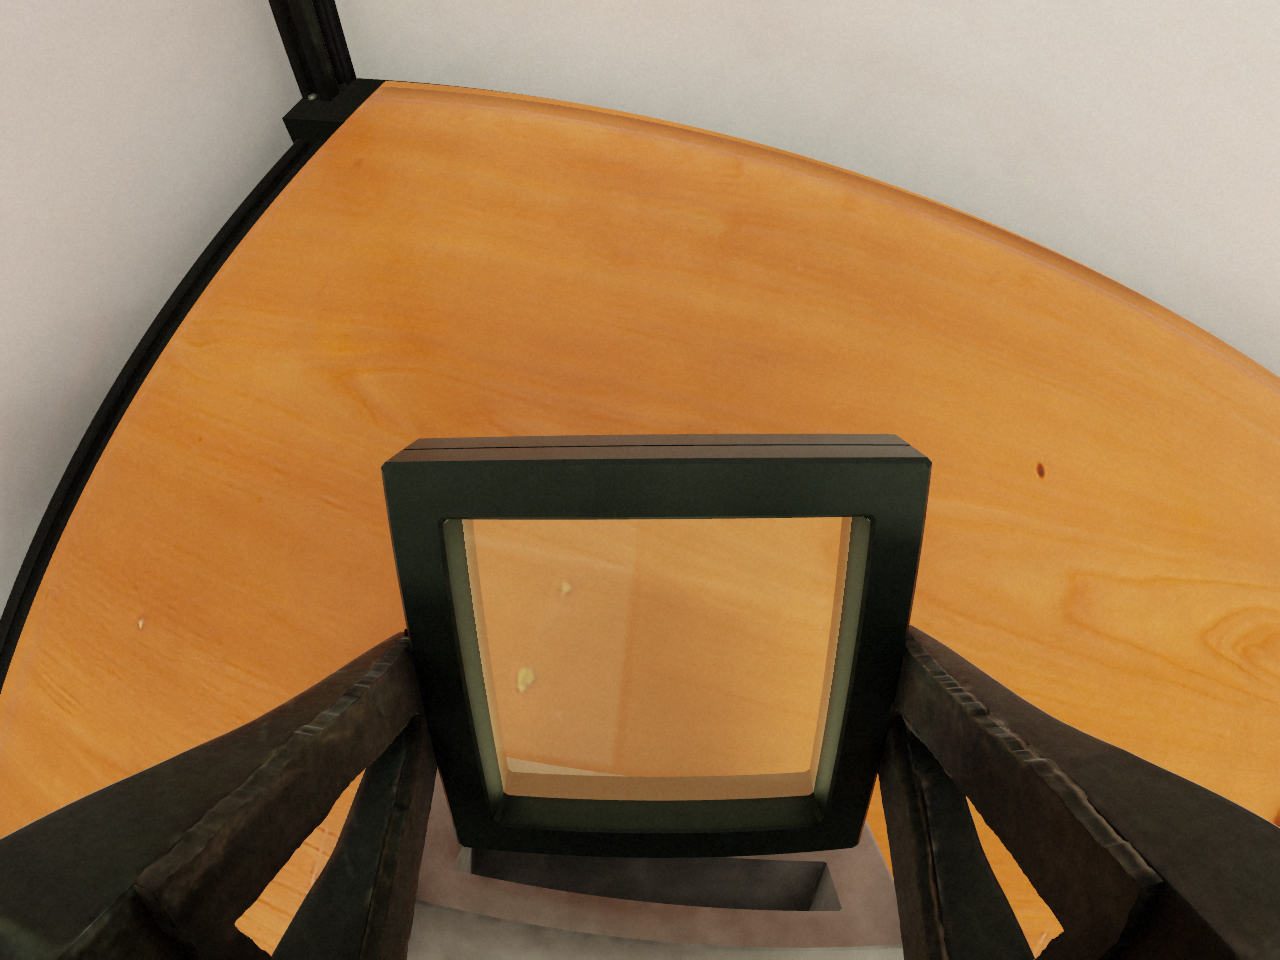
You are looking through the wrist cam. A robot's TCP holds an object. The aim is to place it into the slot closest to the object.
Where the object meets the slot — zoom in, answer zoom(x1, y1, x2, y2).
zoom(240, 210, 990, 960)
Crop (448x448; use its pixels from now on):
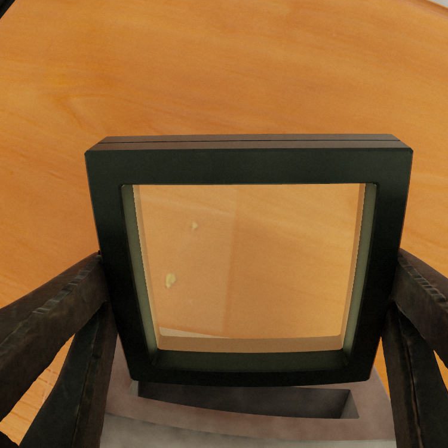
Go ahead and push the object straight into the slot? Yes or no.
No. Tilt the object's back end 7.1° to the right and 11.0° away from the viewer, pivoting on its leading end. Then slide it straight in.
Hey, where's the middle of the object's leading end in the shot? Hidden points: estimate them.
(249, 371)
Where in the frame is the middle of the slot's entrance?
(245, 397)
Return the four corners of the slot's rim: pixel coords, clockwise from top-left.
(138, 365), (350, 389), (359, 418), (126, 393)
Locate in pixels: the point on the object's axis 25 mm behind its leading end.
(249, 308)
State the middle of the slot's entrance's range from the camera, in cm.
12.9 cm
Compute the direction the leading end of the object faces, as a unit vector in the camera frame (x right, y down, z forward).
[0.02, 0.95, 0.30]
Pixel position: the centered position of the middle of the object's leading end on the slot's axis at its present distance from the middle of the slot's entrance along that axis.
(251, 370)
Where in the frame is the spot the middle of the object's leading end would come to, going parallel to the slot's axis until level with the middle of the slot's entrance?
(244, 398)
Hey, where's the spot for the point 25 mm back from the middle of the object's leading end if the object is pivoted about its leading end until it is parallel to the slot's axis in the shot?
(263, 300)
